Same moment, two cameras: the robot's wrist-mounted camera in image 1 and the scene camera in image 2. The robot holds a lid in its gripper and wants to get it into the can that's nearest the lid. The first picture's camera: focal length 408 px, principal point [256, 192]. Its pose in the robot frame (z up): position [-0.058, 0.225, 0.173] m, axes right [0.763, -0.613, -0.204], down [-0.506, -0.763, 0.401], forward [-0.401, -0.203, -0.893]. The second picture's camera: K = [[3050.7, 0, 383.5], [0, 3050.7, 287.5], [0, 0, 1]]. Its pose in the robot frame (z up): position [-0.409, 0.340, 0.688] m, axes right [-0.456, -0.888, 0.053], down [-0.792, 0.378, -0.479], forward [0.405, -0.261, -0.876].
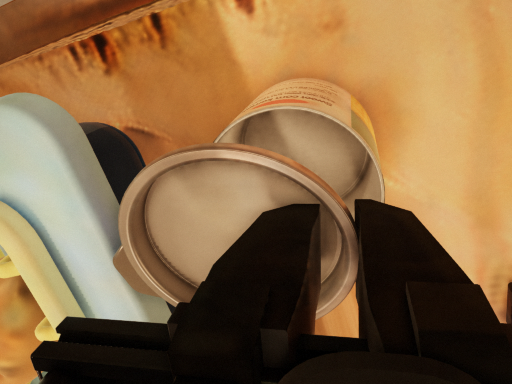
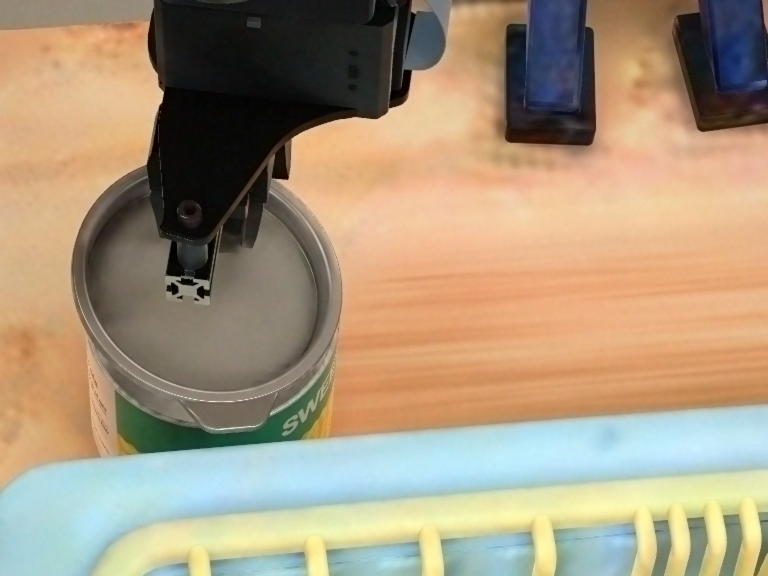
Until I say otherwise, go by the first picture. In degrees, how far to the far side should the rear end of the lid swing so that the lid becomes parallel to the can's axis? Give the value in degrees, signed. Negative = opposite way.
-10
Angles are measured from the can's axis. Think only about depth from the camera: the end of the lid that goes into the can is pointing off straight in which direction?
Toward the camera
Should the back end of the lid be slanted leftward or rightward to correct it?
It should be slanted leftward.
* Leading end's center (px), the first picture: [241, 232]
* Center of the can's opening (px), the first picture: [288, 197]
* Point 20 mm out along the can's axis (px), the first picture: [279, 227]
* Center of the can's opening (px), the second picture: [212, 313]
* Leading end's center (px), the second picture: [201, 294]
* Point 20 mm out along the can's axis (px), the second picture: [212, 272]
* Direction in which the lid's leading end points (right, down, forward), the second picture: [-0.25, 0.45, 0.86]
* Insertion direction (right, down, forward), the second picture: [-0.05, 0.48, 0.88]
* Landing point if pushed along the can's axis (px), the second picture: [201, 347]
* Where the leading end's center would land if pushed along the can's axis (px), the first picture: [260, 193]
